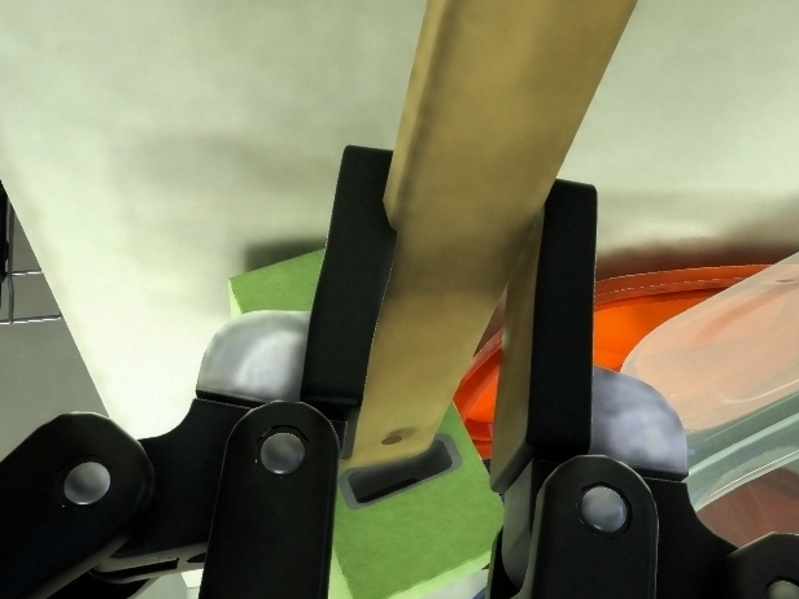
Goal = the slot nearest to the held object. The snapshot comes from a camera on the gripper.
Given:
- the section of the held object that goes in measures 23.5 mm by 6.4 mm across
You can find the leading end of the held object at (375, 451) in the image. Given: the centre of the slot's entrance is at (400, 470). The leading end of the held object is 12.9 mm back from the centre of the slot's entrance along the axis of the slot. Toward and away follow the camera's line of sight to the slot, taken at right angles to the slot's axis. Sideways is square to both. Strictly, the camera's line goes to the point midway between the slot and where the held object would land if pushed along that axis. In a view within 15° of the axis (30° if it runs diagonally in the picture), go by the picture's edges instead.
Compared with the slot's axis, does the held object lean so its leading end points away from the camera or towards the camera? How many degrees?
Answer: towards, 1°
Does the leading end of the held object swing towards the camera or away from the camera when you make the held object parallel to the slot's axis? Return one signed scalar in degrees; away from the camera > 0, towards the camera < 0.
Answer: 1
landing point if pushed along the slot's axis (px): (369, 467)
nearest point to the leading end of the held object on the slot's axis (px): (408, 454)
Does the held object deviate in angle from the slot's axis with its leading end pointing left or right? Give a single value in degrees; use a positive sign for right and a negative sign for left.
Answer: 1
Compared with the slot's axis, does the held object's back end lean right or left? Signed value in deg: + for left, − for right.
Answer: 1
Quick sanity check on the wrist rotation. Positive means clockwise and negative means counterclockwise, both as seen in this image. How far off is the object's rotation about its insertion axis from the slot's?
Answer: 12°
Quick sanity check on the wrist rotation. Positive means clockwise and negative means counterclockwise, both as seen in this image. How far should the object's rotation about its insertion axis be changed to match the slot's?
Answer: -12°
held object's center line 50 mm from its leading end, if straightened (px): (406, 367)
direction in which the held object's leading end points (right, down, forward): [-0.10, 0.51, 0.85]
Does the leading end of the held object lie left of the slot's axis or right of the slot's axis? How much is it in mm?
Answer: left, 7.2 mm
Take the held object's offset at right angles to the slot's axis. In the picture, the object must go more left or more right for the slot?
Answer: More right
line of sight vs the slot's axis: 18°
